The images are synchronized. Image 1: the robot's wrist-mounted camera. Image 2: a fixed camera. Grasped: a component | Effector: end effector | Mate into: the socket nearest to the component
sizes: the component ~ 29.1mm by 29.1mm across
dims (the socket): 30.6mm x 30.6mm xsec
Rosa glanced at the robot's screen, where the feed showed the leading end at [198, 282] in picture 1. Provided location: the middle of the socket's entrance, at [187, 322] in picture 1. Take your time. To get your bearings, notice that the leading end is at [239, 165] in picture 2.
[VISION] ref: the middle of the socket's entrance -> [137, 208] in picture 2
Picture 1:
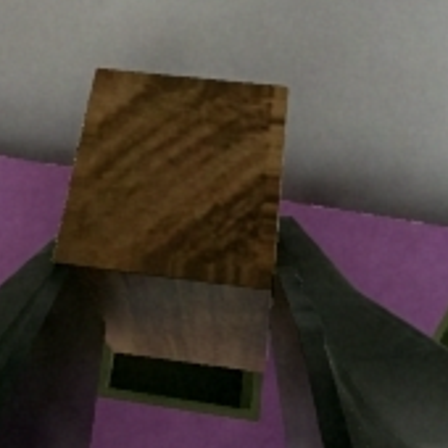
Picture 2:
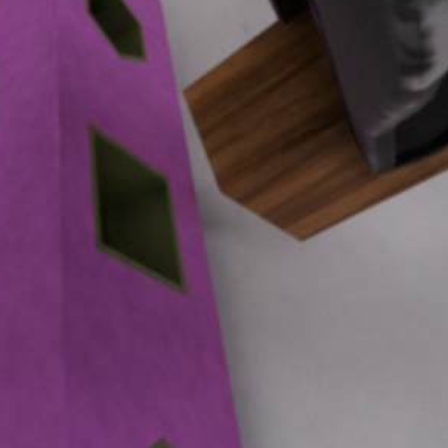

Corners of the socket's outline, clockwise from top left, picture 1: [131, 243], [262, 264], [250, 410], [105, 387]
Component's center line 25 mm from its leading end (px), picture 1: [190, 242]
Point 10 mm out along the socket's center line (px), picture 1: [191, 309]
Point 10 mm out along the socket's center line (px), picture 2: [172, 194]
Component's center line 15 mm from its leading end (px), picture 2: [303, 126]
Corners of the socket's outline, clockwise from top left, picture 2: [93, 132], [165, 181], [181, 286], [101, 243]
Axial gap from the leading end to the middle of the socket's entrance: 27 mm
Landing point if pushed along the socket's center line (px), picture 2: [137, 208]
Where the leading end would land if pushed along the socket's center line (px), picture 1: [186, 321]

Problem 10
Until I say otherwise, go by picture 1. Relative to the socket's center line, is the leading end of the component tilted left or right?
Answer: Right

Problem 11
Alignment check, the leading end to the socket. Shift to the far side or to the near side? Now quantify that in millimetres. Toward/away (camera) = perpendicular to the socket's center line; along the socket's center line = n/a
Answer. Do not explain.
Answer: 0 mm

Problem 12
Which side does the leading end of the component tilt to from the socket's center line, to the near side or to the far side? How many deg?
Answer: 5° to the far side

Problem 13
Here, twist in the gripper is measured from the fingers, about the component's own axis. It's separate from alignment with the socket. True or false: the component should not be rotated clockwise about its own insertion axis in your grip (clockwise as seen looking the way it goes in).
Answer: True

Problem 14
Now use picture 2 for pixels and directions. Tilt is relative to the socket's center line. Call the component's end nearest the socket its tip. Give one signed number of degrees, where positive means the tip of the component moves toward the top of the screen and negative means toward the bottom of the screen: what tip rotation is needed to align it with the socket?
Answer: 9

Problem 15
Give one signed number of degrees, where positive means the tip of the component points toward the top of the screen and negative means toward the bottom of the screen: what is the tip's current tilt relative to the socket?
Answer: -9
